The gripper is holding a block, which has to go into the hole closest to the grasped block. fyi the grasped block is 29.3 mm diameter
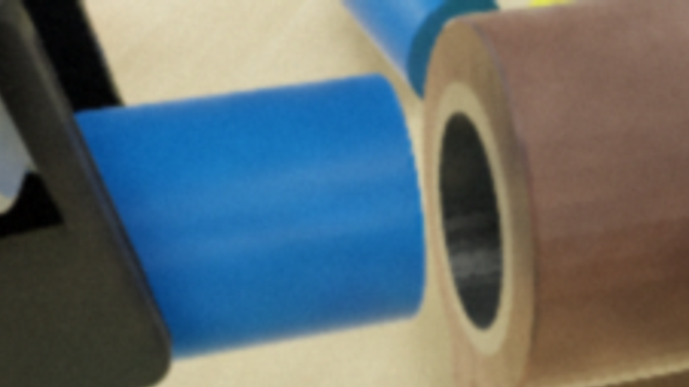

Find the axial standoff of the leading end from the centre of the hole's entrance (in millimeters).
12.7 mm
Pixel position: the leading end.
(397, 202)
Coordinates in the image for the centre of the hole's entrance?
(467, 225)
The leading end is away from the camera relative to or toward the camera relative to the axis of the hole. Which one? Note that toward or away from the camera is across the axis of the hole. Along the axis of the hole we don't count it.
Toward
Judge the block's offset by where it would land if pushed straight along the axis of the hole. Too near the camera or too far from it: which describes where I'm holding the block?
Too near the camera.
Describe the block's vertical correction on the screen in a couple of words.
Move it down
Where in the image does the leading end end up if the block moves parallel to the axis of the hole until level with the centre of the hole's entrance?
(494, 187)
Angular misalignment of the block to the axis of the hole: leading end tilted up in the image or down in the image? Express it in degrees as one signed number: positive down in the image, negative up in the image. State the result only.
0
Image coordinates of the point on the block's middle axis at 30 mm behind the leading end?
(154, 240)
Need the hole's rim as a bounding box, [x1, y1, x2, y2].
[439, 111, 503, 330]
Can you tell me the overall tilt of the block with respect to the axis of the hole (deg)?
0°
